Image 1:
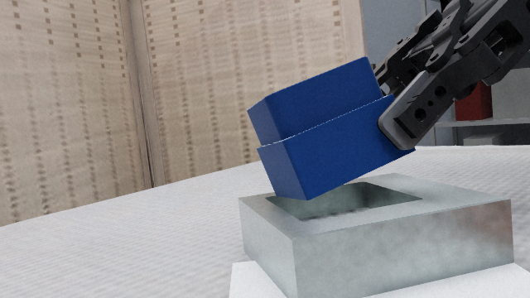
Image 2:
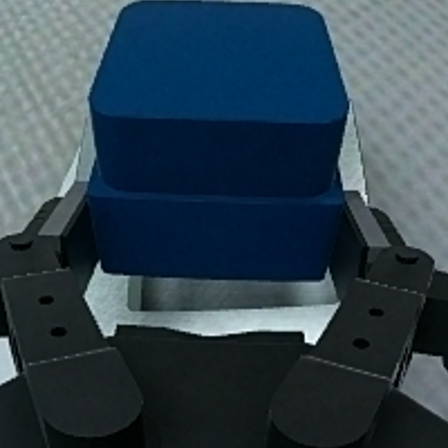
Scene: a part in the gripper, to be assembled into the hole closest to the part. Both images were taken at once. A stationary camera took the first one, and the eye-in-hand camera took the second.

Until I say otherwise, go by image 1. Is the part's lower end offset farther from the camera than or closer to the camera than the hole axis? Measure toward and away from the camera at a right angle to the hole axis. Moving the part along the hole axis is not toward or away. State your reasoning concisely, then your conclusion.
Image 1: leading end at (340, 174), hole at (337, 198)
Image 2: leading end at (215, 199), hole at (231, 214)
Let g be the gap along the axis, d the offset away from image 1's camera, and s the offset to the right in image 1
s ≈ 3.0 mm
In image 1 it looks 12.8 mm out along the axis: 0.98 g + 0.21 d = 12.8
In image 2 it looks -4.0 mm across the axis (right is positive): 0.84 d - 0.54 s = -4.0
Solving: g = 13.7 mm, d = -2.8 mm
=> closer

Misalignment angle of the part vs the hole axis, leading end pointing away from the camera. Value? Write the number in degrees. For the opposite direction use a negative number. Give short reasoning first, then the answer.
If it were straight, the part would be seen about 80° from end-on
It's seen about 82° from end-on
Its top leans 82 - 80 = 2° farther from the camera, so its leading end points closer to the camera
=> -2

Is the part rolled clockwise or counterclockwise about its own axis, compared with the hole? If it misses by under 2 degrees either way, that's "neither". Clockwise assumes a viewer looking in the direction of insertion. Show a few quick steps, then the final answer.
Across its leading end, its midline runs from (289, 198) to (388, 152)
Matched to the hole, that would run from (290, 198) to (387, 152)
So it's rolled about 0°
=> neither

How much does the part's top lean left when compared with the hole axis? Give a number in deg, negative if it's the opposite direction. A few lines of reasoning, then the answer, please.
Leading end at (340, 174)
50 mm back along its center line: (305, 92)
If it were straight, that would be at (332, 85)
The difference has a component of 26.7 px left
At about 1.83 px/mm, that's 26.7 / 1.83 = 14.6 mm
Its top leans asin(14.6 / 50) = 17° that way, so its leading end points right
=> +17

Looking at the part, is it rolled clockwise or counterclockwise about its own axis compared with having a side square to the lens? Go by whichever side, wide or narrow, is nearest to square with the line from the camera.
counterclockwise
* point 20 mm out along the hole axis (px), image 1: (333, 163)
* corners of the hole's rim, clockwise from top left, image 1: (263, 197), (363, 181), (424, 199), (301, 221)
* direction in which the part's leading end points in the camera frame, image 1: [0.39, 0.92, 0.03]
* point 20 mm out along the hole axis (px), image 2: (225, 183)
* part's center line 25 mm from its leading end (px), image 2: (217, 137)
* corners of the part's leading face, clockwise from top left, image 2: (130, 133), (306, 139), (326, 281), (99, 273)
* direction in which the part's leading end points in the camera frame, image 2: [-0.01, 0.78, 0.62]
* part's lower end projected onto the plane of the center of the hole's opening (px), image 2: (220, 219)
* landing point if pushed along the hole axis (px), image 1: (342, 198)
